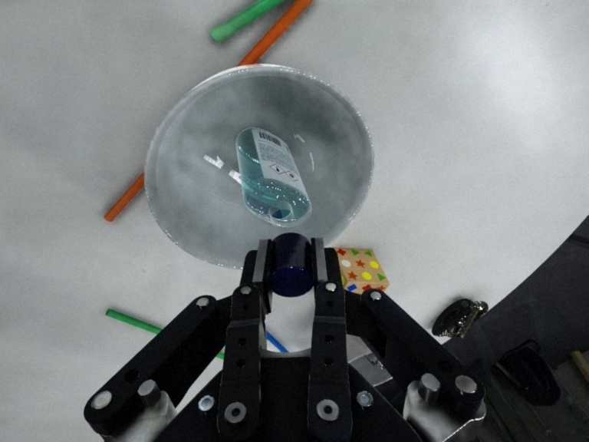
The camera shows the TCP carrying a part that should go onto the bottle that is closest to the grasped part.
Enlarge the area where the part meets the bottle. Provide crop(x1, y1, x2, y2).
crop(220, 180, 340, 300)
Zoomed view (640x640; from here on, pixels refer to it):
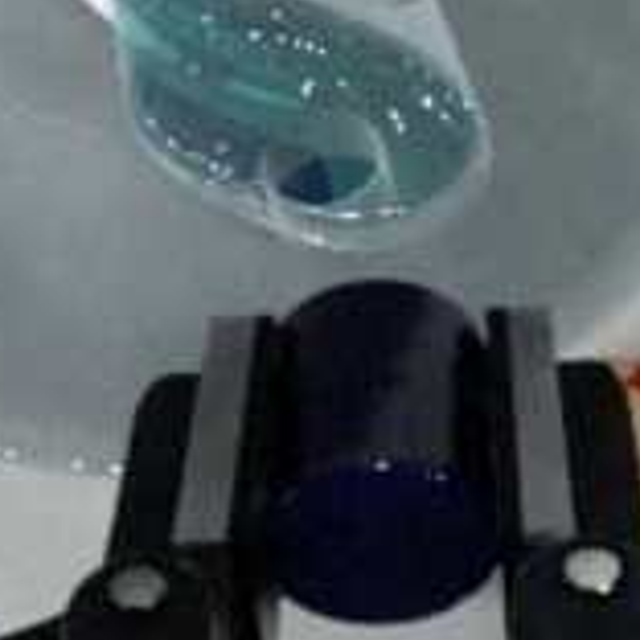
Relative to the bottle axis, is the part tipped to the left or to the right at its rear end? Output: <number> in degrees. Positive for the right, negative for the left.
-11
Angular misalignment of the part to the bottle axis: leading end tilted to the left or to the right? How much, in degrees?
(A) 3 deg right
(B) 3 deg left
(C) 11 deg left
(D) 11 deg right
D
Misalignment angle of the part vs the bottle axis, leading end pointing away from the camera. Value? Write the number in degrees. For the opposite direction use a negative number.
2
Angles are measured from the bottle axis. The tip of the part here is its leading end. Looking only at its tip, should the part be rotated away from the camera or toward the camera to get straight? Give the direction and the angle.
Toward the camera, 2°
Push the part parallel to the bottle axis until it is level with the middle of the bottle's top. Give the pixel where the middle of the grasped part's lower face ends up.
(322, 161)
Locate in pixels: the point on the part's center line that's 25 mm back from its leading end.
(378, 539)
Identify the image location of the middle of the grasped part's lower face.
(377, 360)
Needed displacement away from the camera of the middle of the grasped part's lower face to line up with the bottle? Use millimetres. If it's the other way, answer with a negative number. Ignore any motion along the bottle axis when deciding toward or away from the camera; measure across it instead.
-0.4
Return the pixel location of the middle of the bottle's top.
(323, 158)
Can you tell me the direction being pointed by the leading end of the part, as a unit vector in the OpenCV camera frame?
[-0.01, -0.64, 0.77]
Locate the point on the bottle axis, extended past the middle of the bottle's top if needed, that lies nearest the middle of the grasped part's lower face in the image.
(379, 356)
